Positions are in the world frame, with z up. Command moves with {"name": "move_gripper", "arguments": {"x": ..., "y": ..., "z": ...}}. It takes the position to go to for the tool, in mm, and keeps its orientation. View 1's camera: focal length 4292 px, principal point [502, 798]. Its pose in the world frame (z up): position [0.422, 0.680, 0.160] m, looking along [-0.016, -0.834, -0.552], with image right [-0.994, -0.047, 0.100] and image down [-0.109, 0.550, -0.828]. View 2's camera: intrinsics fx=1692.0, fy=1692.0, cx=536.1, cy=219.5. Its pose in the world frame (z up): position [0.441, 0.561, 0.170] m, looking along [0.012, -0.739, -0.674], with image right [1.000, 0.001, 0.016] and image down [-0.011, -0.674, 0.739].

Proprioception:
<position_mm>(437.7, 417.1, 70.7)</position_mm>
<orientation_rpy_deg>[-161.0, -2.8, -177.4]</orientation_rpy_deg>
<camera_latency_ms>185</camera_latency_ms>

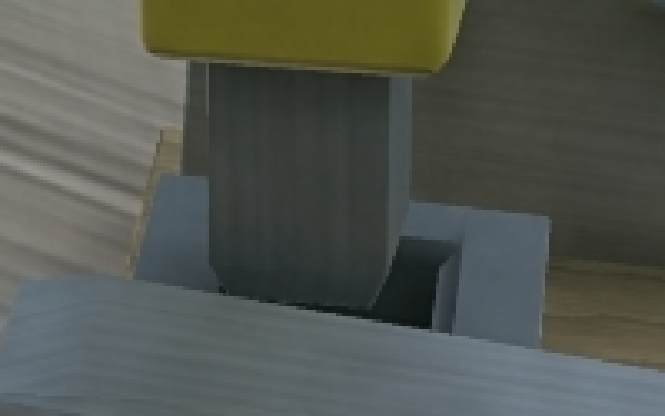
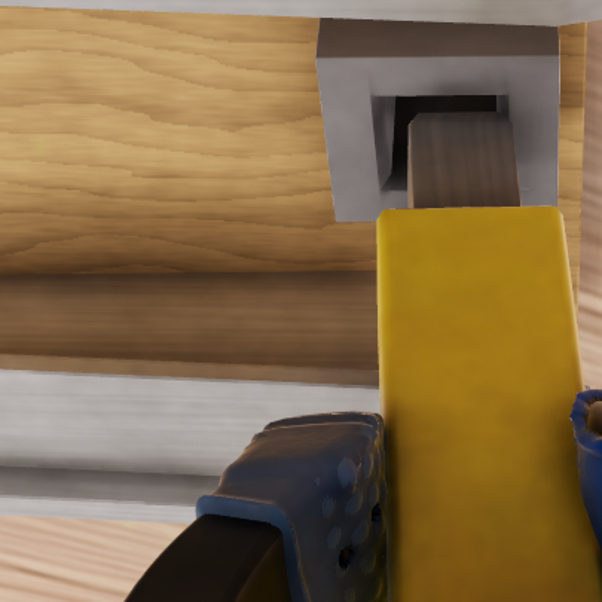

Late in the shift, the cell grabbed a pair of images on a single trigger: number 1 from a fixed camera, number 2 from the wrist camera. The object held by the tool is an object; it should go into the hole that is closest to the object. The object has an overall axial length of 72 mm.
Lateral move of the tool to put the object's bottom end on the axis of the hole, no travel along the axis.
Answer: {"name": "move_gripper", "arguments": {"x": 435.8, "y": 415.1, "z": 70.7}}
